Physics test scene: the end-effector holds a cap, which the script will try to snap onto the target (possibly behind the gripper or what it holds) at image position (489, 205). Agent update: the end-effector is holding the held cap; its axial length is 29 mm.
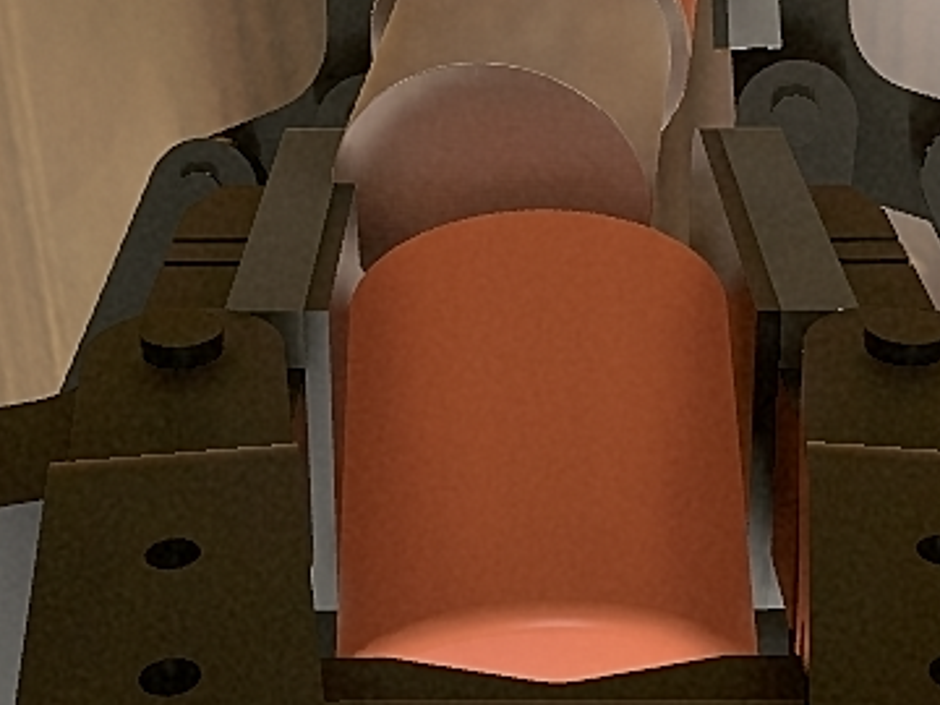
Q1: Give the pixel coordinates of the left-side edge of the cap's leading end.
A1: (349,306)
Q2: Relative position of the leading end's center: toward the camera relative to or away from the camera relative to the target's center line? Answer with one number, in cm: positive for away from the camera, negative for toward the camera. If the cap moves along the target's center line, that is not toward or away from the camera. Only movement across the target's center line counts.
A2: 0.41
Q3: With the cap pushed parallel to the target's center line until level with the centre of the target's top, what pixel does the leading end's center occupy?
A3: (548,265)
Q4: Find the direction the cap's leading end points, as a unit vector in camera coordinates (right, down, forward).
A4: [-0.01, -0.77, 0.63]
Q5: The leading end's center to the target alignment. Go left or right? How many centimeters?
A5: Left, 0.52 cm
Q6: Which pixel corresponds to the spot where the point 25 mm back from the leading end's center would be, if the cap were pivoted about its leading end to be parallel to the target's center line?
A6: (490,560)
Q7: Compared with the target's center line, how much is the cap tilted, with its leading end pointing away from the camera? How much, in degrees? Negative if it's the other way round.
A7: -21
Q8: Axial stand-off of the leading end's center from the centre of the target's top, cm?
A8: 0.65 cm
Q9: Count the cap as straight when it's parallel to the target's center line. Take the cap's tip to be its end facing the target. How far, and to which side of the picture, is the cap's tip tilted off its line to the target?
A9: 11° to the left
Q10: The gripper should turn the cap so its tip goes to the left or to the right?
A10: So the tip goes to the right.
